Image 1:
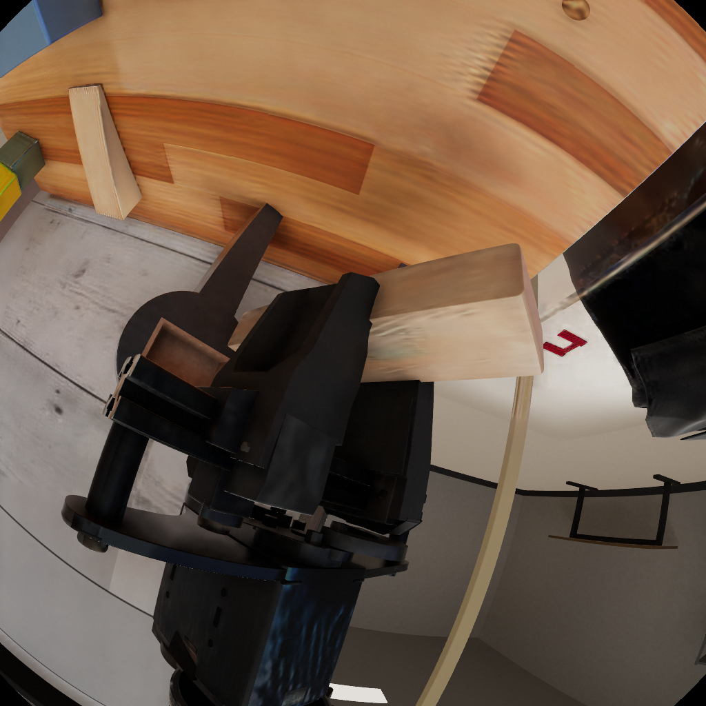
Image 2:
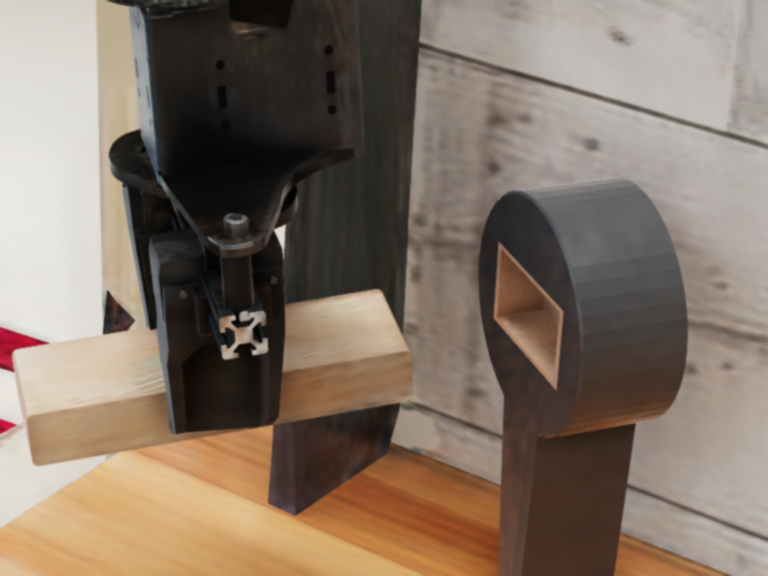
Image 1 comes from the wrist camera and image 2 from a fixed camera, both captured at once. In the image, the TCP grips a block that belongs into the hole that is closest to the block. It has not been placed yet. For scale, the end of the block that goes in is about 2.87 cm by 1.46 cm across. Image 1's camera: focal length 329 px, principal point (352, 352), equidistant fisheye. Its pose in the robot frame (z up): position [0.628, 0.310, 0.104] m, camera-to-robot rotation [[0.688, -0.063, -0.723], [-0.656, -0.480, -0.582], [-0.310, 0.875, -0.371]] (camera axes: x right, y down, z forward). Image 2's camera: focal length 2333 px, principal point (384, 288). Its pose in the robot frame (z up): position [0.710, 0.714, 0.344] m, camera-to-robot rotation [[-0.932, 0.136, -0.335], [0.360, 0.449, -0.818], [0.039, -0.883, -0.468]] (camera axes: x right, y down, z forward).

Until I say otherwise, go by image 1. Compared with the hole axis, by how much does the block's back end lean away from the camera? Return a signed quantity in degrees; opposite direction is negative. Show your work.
Leading end at (263, 350)
50 mm back along its center line: (377, 333)
If it were straight, that would be at (359, 337)
The difference has a component of 20.6 px farther from the camera
At about 2.67 px/mm, that's 20.6 / 2.67 = 7.7 mm
Its back end leans asin(7.7 / 50) = 9° that way, so its leading end points closer to the camera
Answer: 9
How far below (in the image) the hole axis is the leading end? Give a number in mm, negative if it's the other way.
-0.1
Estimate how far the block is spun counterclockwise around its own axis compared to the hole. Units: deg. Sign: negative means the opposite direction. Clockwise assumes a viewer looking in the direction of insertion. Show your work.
Across its leading end, its midline runs from (255, 368) to (270, 334)
Matched to the hole, that would run from (256, 368) to (269, 334)
So it's rolled about 2° clockwise
Answer: -2
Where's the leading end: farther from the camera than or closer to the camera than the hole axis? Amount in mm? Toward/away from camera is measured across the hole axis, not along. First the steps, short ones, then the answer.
Image 1: leading end at (263, 350), hole at (187, 362)
Image 2: leading end at (398, 343), hole at (527, 314)
Let g be the gap along the axis, d the offset away from image 1's camera, and s the offset downward in image 1
s ≈ -0.1 mm
In image 1 it looks 28.1 mm out along the axis: 0.26 g + 0.97 d = 28.1
In image 2 it looks 31.6 mm out along the axis: 0.92 g + 0.39 d + 0.04 s = 31.6
Solving: g = 24.9 mm, d = 22.3 mm
Answer: Farther, 22.3 mm
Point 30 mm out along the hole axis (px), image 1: (210, 359)
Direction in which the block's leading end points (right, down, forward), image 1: [-0.79, 0.09, 0.61]
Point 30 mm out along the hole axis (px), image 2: (408, 333)
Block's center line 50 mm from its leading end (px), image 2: (193, 379)
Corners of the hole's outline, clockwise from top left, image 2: (501, 248), (559, 311), (553, 382), (496, 317)
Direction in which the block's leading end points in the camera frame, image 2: [0.97, -0.17, 0.19]
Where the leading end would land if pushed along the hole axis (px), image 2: (492, 328)
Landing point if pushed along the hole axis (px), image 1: (236, 354)
